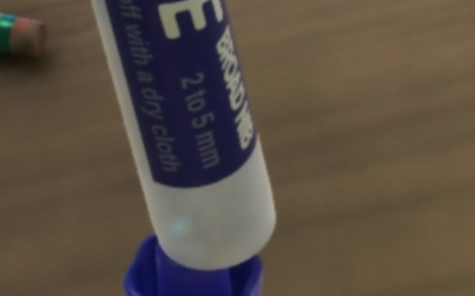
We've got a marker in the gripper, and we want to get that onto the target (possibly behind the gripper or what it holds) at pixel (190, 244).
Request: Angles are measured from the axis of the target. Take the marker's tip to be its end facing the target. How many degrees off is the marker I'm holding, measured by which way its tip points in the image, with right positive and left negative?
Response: 7°

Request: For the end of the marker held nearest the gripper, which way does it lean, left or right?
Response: left

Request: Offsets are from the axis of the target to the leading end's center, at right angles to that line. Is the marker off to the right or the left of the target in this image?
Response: The right

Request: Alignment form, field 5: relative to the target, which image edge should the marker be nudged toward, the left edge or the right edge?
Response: Left edge

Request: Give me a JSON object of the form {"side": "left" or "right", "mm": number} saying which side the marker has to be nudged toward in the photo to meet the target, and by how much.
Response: {"side": "left", "mm": 4}

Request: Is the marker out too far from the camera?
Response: Yes

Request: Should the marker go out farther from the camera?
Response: No
